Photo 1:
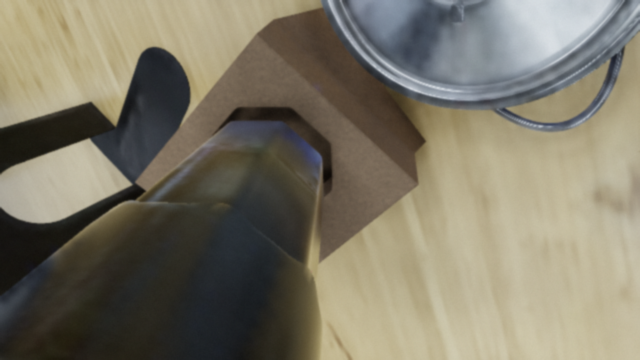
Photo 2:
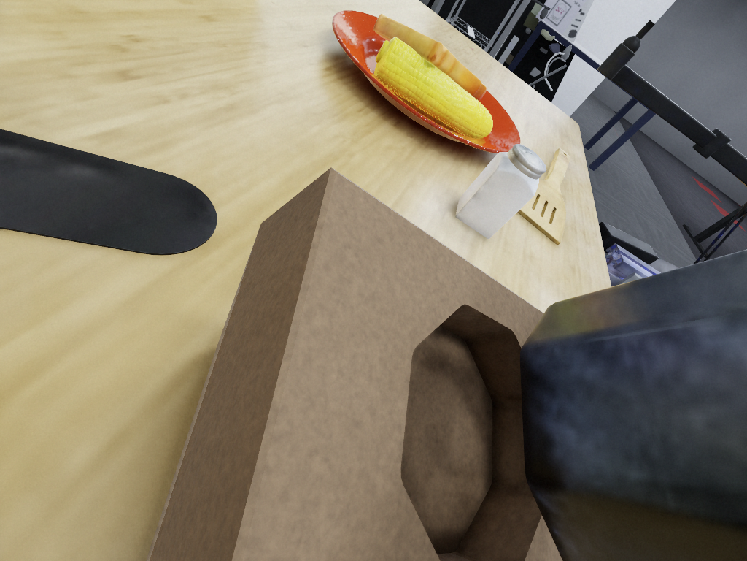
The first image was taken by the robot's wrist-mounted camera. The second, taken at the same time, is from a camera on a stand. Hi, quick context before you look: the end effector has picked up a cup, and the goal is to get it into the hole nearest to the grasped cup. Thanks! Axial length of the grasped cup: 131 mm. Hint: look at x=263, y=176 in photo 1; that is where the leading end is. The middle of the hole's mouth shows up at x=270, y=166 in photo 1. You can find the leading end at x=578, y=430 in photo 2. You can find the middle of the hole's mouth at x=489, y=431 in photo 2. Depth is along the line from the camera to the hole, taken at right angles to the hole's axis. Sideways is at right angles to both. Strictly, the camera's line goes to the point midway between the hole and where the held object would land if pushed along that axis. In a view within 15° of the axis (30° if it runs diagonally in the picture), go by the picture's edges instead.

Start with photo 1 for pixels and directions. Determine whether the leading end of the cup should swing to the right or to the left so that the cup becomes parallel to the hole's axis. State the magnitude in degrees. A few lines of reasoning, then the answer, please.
Leading end at x=263, y=176
50 mm back along its center line: x=228, y=245
If it were straight, that would be at x=229, y=248
The difference has a component of 2.0 px to the left
At about 3.05 px/mm, that's 2.0 / 3.05 = 0.7 mm
Its tail end leans asin(0.7 / 50) = 1° that way, so its leading end points to the right
Answer: 1 degree left
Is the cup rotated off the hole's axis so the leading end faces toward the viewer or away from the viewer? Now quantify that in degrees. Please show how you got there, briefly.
If it were straight, the cup would be seen about 32° from end-on
It's seen about 31° from end-on
Its tail end leans 32 - 31 = 1° toward the viewer, so its leading end points away from the viewer
Answer: 1 degree away
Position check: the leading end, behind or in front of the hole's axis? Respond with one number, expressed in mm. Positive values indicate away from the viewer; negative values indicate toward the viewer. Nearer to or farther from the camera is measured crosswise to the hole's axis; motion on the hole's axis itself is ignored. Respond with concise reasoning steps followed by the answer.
Photo 1: leading end at x=263, y=176, hole at x=270, y=166
Photo 2: leading end at x=578, y=430, hole at x=489, y=431
Let g be the gap along the axis, d the offset away from photo 1's camera, and s the offset to the right in photo 1
s ≈ -0.5 mm
In photo 1 it looks 5.0 mm out along the axis: 0.5 g + 0.86 d = 5.0
In photo 2 it looks 18.1 mm out along the axis: 0.85 g - 0.52 d + 0.1 s = 18.1
Solving: g = 18.4 mm, d = -4.9 mm
Answer: -4.9
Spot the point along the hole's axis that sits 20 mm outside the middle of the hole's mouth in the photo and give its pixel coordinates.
x=259, y=187
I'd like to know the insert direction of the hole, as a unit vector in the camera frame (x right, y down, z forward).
[0.12, -0.48, 0.87]
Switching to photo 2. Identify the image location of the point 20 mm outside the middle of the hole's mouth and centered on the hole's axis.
x=578, y=438
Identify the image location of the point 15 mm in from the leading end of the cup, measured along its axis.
x=666, y=435
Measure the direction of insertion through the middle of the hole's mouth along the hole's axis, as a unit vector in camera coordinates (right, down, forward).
[-0.66, 0.23, 0.72]
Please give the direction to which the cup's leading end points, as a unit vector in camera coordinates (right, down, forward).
[-0.67, 0.24, 0.70]
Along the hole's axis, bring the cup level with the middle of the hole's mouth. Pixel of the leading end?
x=500, y=425
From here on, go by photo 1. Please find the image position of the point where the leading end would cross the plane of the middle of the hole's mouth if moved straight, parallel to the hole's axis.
x=273, y=157
